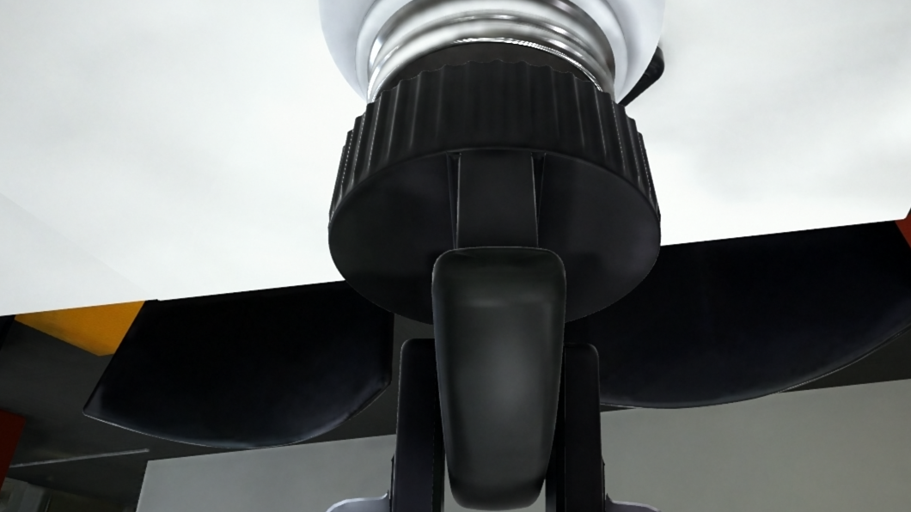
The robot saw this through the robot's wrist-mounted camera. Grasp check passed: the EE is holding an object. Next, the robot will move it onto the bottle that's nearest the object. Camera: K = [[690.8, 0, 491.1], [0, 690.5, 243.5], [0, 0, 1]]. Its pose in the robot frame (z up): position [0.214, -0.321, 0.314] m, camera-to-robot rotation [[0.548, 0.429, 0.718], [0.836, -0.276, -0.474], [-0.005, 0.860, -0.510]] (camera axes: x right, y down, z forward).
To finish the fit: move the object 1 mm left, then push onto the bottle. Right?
No. Swing the object's tail end 4° to the far side, pivoting on its leading end. Then make that move, and push it straight on.

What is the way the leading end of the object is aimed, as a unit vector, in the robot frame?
[0.05, -0.04, -1.00]

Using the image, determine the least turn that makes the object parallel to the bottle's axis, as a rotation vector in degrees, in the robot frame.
[2, 3, 0]

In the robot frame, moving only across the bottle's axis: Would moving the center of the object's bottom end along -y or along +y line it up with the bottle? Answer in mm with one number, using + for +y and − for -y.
-1

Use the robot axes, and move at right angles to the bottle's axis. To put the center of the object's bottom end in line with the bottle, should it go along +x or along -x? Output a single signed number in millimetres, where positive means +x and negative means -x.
0

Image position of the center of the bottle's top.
(490, 130)

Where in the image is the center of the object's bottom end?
(494, 175)

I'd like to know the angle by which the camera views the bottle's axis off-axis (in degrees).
50

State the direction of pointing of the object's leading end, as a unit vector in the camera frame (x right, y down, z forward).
[0.00, -0.83, 0.56]

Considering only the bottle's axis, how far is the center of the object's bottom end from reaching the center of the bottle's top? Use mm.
14 mm

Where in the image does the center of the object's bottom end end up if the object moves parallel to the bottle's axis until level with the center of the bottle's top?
(494, 129)

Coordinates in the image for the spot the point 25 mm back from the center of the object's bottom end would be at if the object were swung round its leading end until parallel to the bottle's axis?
(493, 272)

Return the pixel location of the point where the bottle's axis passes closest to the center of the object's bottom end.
(489, 176)

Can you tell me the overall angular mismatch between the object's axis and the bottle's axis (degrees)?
4
